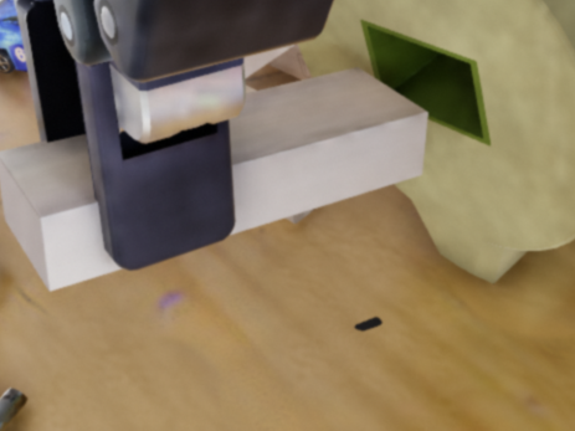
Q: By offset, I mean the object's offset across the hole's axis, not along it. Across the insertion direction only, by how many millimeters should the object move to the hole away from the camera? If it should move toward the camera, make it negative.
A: -1.8 mm

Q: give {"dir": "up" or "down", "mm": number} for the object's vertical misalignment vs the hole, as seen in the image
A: {"dir": "down", "mm": 1.8}

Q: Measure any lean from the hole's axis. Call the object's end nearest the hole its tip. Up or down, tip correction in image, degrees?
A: Up 19°

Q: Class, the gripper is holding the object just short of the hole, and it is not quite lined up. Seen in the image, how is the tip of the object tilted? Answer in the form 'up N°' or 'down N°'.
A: down 19°
